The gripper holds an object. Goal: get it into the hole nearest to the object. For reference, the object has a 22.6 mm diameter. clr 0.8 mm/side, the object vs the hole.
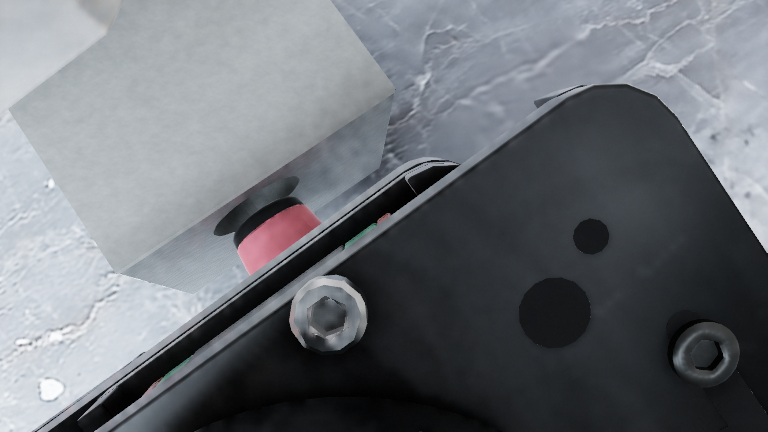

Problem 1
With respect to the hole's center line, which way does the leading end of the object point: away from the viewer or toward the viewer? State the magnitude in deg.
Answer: 0.7° away
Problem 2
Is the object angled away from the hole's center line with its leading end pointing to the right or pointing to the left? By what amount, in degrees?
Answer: 0.5° left
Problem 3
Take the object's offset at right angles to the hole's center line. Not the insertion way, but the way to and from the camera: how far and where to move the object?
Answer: 2.1 mm farther from the camera
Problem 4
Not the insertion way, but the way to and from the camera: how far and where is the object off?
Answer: 2.1 mm too close to the camera
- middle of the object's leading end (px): (261, 213)
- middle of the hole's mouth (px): (257, 206)
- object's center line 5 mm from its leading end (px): (273, 230)
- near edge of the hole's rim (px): (250, 196)
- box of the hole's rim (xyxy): [213, 176, 299, 235]
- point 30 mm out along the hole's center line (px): (328, 309)
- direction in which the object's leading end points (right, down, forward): [-0.59, -0.80, 0.12]
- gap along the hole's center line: 2.5 mm
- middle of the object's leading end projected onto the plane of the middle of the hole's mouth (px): (255, 205)
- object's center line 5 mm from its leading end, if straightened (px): (273, 230)
